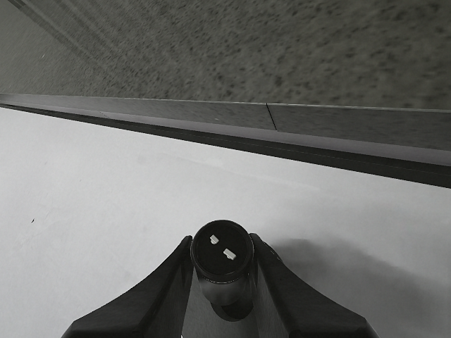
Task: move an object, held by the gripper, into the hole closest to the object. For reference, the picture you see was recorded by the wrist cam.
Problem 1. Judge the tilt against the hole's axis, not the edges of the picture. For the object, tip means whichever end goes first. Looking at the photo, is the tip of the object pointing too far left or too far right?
It's pointing too far left.

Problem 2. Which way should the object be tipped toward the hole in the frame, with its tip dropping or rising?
rising

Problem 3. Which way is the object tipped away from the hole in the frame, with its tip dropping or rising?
dropping

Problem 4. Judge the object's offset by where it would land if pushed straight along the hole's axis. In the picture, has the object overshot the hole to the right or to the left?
It has overshot to the left.

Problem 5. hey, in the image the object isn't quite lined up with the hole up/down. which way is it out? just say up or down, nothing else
up

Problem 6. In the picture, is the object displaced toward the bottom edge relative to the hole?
No
